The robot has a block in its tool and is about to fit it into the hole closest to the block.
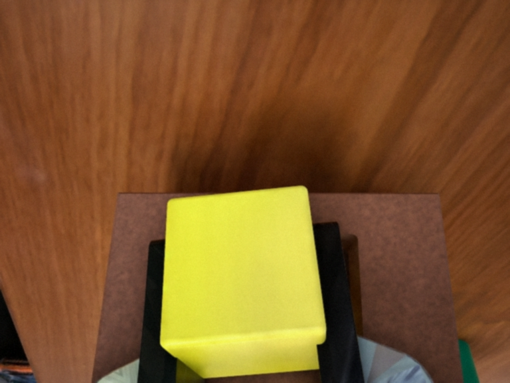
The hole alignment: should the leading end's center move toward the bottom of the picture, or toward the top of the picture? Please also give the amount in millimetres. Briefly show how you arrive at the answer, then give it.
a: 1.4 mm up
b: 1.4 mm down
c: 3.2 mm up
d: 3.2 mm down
Leading end at [257, 308], hole at [297, 296]
Gap along the axis ≈ 5.0 mm
Pushed straight in, it lands at [258, 310]
Its miss has a component of 13.2 px toward the bottom of the picture
Scale that way ≈ 4.11 px/mm
Offset = 13.2 / 4.11 = 3.2 mm
Answer: c
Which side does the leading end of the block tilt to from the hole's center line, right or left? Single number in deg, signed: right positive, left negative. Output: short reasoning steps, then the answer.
Leading end at [257, 308]
20 mm back along its center line: [246, 276]
If it were straight, that would be at [251, 298]
The difference has a component of 5.1 px left
At about 5.02 px/mm, that's 5.1 / 5.02 = 1.0 mm
Its tail end leans asin(1.0 / 20) = 3° that way, so its leading end points right
Answer: 3
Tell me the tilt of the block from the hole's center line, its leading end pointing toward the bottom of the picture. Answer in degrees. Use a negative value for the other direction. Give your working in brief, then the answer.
Leading end at [257, 308]
20 mm back along its center line: [246, 276]
If it were straight, that would be at [251, 298]
The difference has a component of 22.3 px toward the top of the picture
At about 5.11 px/mm, that's 22.3 / 5.11 = 4.4 mm
Its tail end leans asin(4.4 / 20) = 13° that way, so its leading end points toward the bottom of the picture
Answer: 13
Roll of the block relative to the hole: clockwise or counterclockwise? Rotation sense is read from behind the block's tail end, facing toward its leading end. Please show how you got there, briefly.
Across its leading end, its midline runs from [198, 313] to [317, 303]
Matched to the hole, that would run from [198, 307] to [318, 308]
So it's rolled about 5° counterclockwise
Answer: Counterclockwise
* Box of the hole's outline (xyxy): [232, 233, 365, 368]
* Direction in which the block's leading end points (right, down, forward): [0.11, 0.54, 0.83]
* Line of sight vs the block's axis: 19 degrees
